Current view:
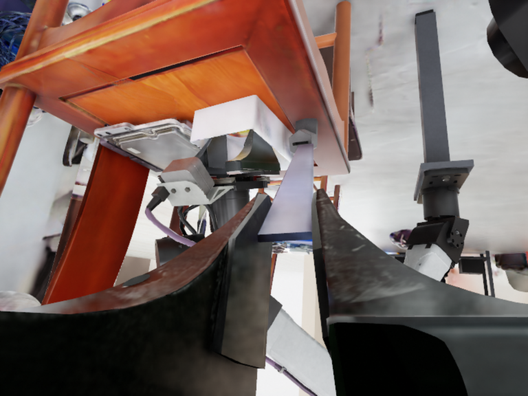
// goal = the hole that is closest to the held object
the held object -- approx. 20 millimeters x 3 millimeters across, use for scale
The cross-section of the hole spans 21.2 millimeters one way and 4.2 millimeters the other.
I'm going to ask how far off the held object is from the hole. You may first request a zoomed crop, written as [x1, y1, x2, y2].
[240, 100, 340, 200]
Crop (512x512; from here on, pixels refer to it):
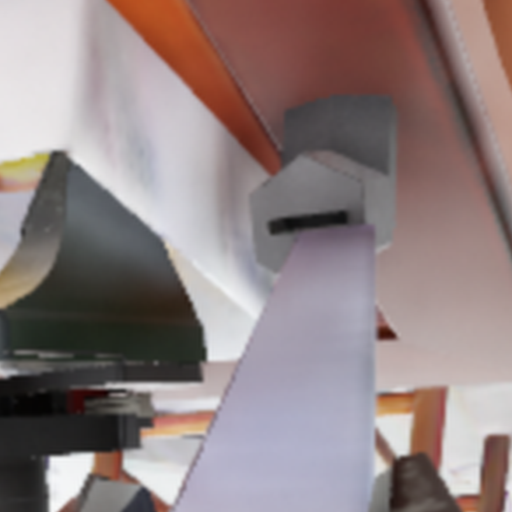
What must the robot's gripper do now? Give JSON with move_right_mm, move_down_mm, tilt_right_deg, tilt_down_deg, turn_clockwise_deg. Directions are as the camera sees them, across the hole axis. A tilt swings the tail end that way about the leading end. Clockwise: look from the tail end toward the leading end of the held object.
{"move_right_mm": -8.2, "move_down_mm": -2.3, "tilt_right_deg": -12, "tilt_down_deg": -2, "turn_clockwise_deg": -1}
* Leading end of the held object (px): [336, 233]
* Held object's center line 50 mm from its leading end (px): [330, 258]
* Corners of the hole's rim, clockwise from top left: [267, 219], [347, 210], [348, 226], [268, 235]
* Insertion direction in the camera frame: [0.37, -0.24, 0.90]
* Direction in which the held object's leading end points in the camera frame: [0.16, -0.28, 0.95]
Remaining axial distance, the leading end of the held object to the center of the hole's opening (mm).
Unclear at this size: roughly 0 to 26 mm. A closer look would settle it.
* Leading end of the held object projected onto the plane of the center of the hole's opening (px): [338, 233]
